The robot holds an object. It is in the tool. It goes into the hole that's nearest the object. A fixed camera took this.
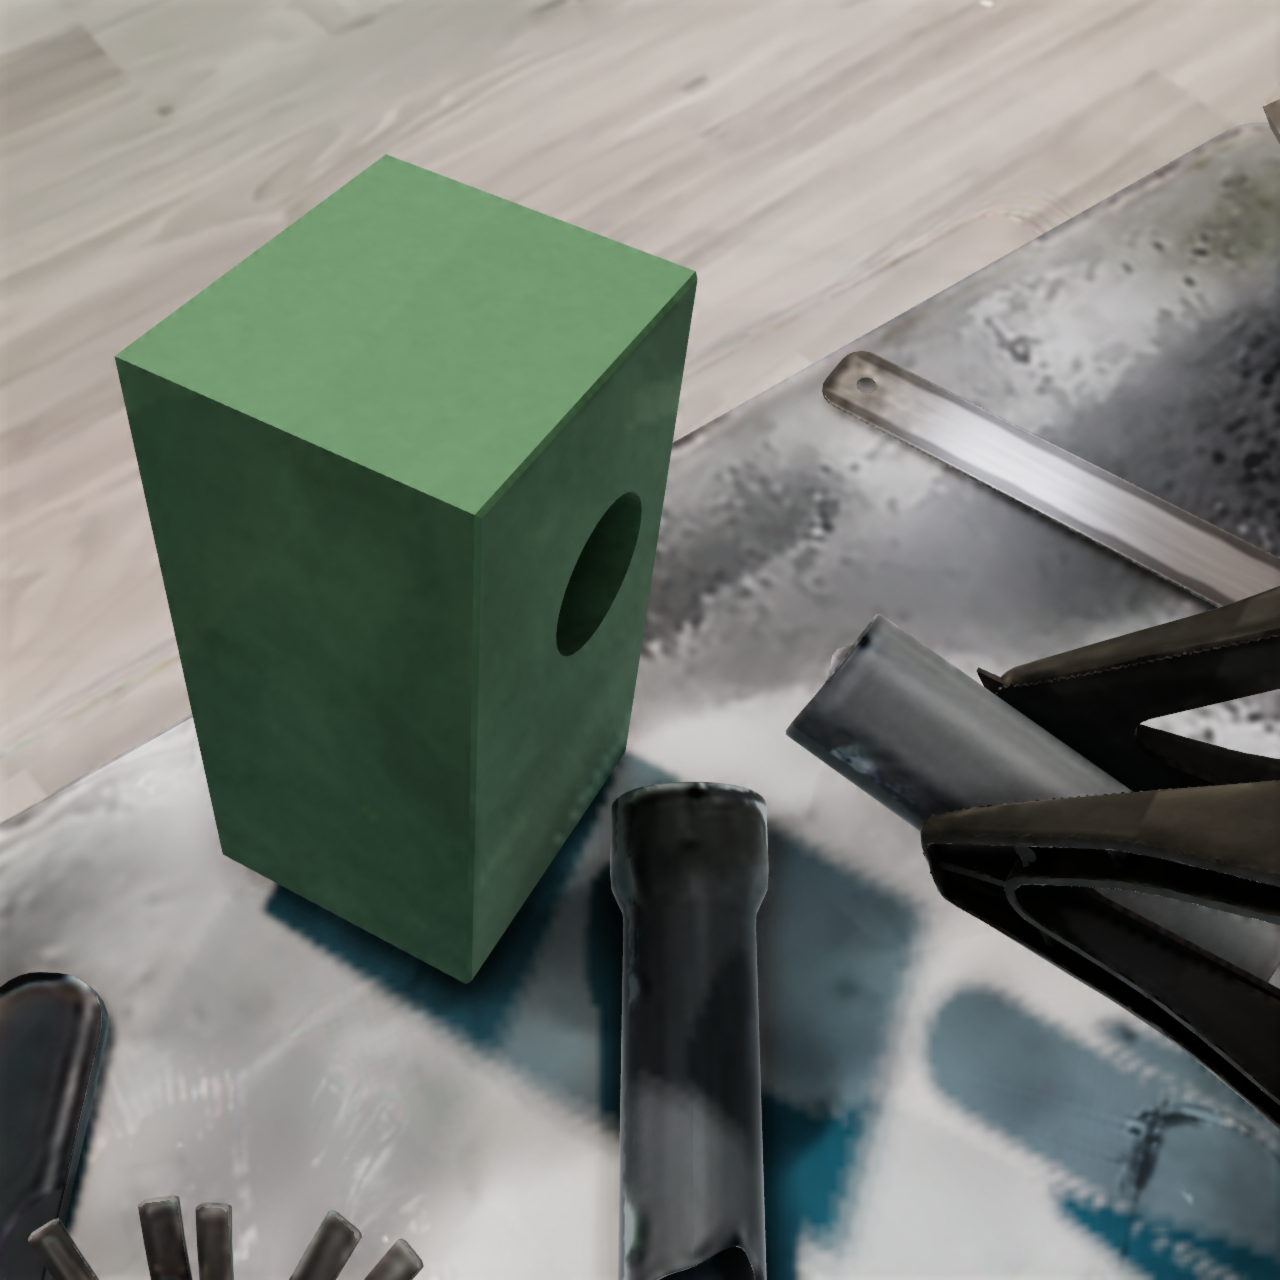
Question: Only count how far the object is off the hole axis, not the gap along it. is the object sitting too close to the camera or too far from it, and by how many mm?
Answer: too far from the camera, 3.1 mm

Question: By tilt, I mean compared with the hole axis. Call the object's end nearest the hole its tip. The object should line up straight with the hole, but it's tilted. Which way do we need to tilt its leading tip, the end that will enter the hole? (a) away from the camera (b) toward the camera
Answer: a

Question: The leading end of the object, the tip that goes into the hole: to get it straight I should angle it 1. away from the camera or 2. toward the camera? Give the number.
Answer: 1

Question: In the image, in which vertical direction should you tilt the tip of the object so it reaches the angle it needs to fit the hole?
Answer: Down

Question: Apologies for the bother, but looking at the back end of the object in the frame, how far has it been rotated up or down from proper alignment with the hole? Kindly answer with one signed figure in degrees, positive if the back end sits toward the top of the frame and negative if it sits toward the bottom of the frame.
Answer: -12°
